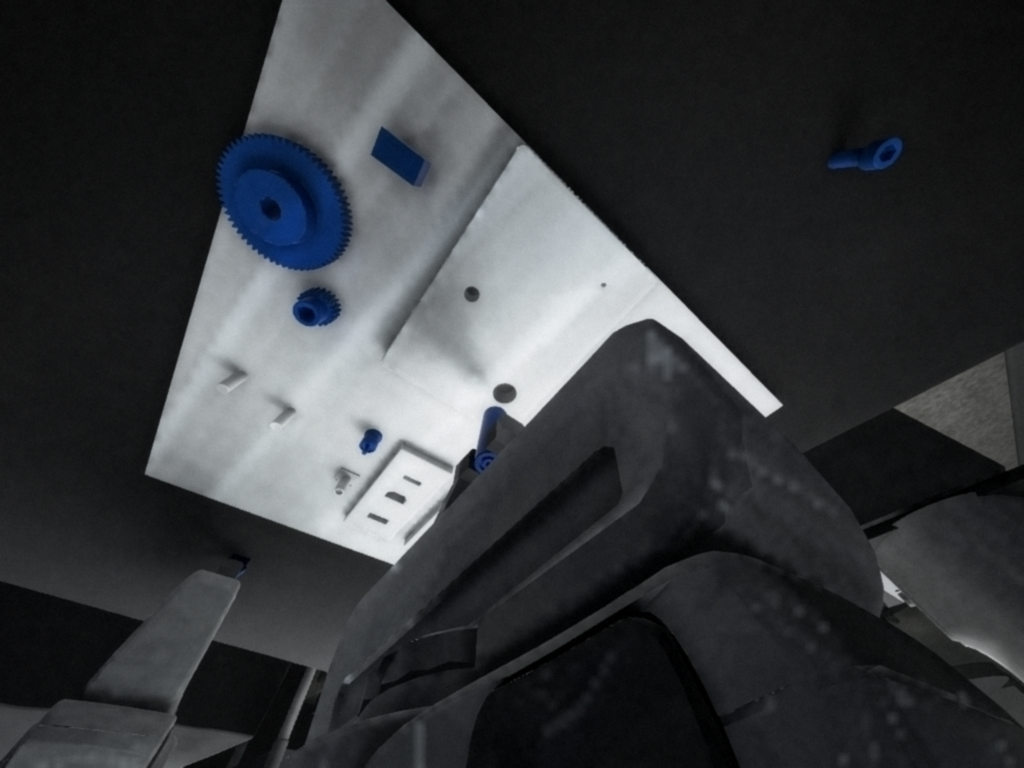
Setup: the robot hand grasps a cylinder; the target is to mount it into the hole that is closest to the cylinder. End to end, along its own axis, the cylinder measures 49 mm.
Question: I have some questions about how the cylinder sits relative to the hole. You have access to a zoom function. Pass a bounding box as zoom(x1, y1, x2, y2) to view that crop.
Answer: zoom(440, 370, 580, 510)
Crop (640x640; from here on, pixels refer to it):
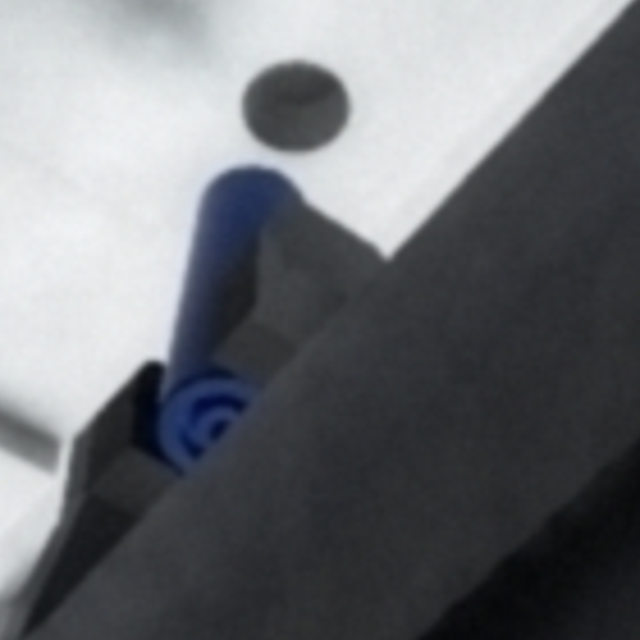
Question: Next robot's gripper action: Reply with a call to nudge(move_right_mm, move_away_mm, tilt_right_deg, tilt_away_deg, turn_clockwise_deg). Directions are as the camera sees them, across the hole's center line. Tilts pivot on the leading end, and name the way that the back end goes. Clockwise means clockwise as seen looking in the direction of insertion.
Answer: nudge(6.3, -5.9, 3, 6, 0)
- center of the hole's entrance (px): [295, 108]
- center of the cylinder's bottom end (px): [253, 212]
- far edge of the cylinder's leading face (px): [252, 259]
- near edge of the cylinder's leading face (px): [253, 164]
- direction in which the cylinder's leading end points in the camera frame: [0.02, -0.42, 0.91]
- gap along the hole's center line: 19.3 mm
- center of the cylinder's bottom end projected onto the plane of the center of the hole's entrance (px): [255, 139]
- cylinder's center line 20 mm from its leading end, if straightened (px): [250, 301]
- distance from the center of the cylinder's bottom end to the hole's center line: 8.6 mm
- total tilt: 6°
